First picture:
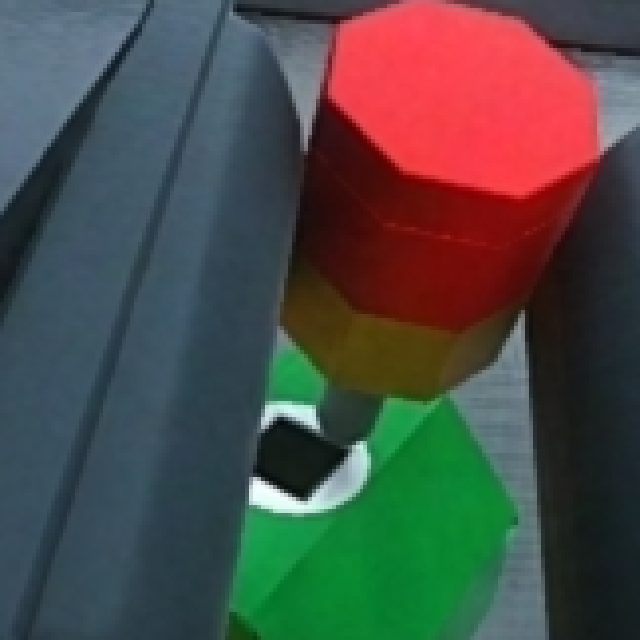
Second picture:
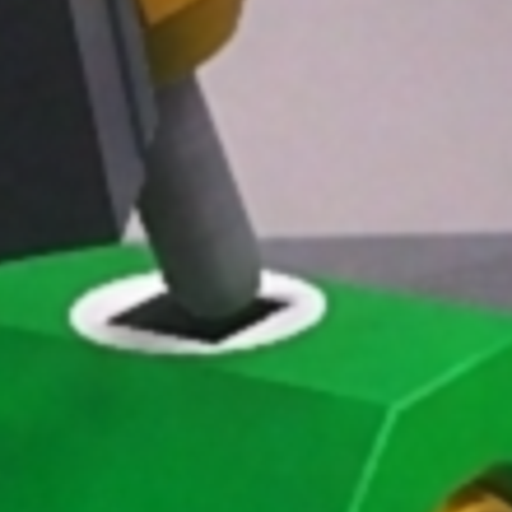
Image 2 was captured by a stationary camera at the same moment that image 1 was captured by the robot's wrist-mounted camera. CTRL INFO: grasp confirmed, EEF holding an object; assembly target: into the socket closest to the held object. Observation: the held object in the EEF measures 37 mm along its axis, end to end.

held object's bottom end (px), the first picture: (341, 429)
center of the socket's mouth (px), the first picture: (291, 455)
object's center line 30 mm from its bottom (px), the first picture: (435, 174)
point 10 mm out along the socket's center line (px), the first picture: (303, 358)
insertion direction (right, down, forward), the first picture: [-0.13, 0.81, 0.57]
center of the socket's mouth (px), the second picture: (197, 309)
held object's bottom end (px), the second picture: (227, 304)
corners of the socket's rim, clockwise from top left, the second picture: (105, 317), (183, 280), (289, 301), (212, 339)
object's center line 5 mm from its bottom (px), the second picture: (193, 215)
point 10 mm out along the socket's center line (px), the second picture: (188, 119)
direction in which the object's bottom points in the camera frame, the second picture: [0.36, 0.88, 0.32]
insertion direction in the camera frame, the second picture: [0.07, 0.95, 0.31]
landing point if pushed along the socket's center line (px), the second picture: (228, 335)
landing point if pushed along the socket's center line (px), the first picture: (339, 444)
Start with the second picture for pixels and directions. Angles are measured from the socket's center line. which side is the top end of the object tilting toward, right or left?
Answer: left
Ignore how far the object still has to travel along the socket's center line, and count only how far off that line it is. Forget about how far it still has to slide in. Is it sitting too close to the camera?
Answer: Yes
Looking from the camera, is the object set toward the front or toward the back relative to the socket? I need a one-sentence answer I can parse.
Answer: It is set toward the front.
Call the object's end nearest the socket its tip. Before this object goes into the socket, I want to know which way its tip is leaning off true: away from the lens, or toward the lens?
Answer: Away from the lens
